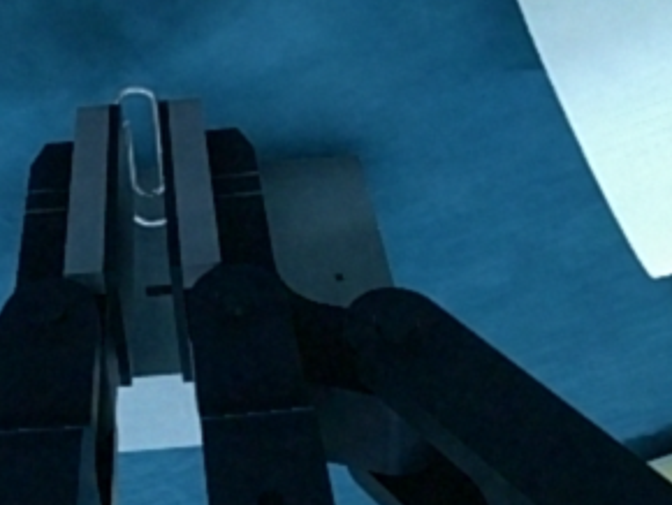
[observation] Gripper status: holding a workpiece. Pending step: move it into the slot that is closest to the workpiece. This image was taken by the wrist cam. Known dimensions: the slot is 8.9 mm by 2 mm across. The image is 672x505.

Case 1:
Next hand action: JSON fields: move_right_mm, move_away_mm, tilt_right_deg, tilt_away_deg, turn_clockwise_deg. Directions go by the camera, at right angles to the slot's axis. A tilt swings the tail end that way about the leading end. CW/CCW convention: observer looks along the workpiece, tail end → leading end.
{"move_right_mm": 3.4, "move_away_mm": 0.5, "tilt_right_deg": 8, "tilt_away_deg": -13, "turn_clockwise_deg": -3}
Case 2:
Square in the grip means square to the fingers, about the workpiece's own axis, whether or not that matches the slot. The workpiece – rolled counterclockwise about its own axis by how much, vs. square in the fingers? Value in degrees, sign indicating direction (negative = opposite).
0
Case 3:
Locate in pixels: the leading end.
(154, 224)
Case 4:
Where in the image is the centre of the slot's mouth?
(169, 289)
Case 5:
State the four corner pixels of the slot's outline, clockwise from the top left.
(144, 286), (193, 282), (195, 292), (145, 296)
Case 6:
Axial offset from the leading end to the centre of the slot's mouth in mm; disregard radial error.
21.2 mm
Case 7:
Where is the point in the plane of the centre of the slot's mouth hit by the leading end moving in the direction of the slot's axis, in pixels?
(150, 290)
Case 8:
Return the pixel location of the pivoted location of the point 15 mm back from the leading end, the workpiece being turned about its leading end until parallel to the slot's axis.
(157, 171)
